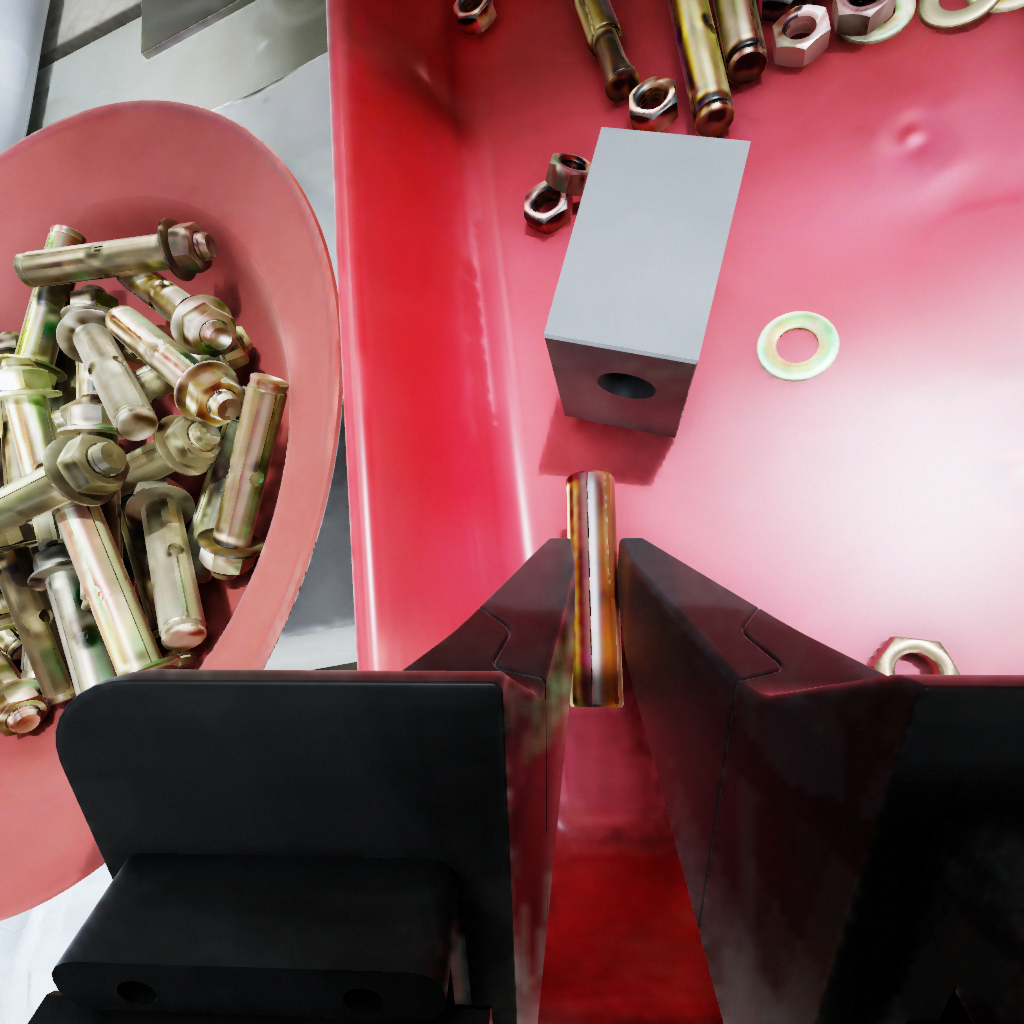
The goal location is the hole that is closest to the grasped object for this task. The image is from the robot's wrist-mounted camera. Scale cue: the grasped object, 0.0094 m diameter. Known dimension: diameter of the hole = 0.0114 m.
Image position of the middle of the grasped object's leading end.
(590, 478)
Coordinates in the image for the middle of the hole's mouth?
(626, 386)
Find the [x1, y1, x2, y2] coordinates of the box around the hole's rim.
[596, 373, 656, 398]
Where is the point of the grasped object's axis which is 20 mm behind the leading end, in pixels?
(592, 579)
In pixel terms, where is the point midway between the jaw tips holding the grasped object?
(588, 566)
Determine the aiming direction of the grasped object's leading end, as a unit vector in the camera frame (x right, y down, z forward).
[0.01, -0.95, 0.30]
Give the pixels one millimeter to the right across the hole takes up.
5.3
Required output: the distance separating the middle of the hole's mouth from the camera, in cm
11.9 cm
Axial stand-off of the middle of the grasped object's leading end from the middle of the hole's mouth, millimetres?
17.9 mm
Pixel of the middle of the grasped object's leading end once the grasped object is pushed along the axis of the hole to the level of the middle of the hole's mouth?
(612, 393)
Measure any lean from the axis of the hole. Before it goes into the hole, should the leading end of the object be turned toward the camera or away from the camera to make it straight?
toward
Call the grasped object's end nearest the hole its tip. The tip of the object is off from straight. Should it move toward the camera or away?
toward
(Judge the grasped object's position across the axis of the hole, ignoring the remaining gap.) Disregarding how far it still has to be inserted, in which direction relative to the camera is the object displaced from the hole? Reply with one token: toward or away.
away
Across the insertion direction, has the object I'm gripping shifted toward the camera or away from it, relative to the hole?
It has shifted away from the camera.
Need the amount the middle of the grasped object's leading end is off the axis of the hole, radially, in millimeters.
5.6
